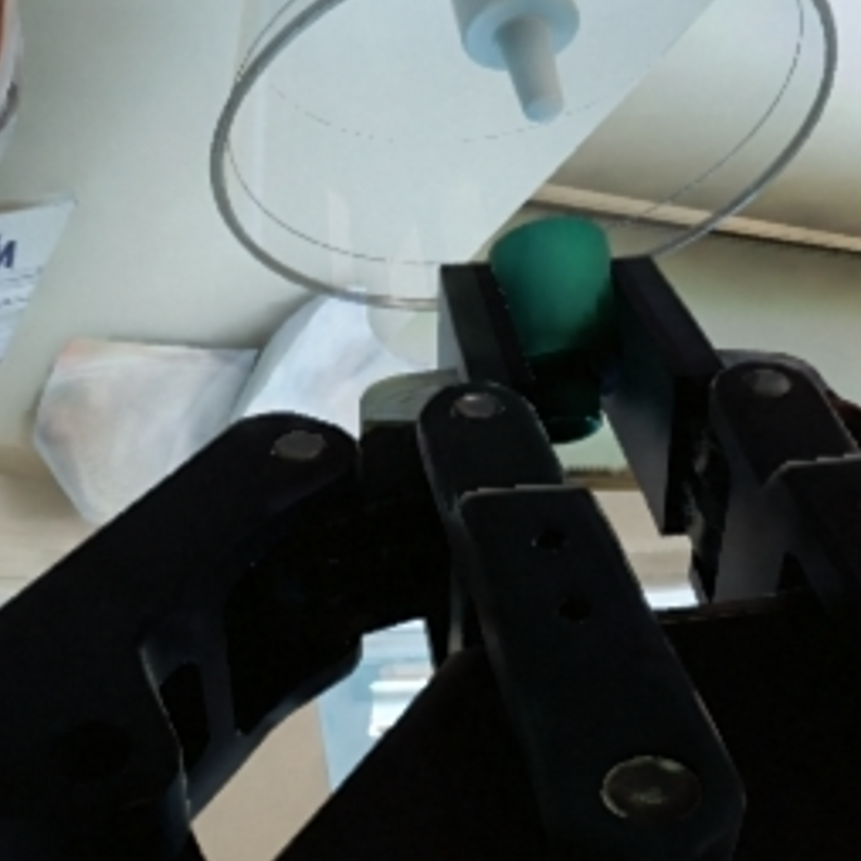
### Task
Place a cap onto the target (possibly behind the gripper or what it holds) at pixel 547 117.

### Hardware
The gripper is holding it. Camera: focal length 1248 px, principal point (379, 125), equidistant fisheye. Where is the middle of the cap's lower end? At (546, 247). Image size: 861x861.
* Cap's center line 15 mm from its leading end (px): (556, 344)
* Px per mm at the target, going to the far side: 4.1
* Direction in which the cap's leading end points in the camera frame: [-0.01, -0.80, 0.60]
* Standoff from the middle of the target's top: 14.7 mm
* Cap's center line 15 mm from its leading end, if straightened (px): (572, 342)
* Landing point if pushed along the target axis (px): (522, 162)

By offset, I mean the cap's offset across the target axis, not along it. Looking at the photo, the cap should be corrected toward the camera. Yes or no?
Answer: Yes

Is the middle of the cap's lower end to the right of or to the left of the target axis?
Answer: Left

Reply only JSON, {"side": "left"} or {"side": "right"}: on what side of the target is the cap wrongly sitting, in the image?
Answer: {"side": "left"}

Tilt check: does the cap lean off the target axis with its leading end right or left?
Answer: Right

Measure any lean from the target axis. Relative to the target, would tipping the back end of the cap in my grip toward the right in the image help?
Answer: Yes
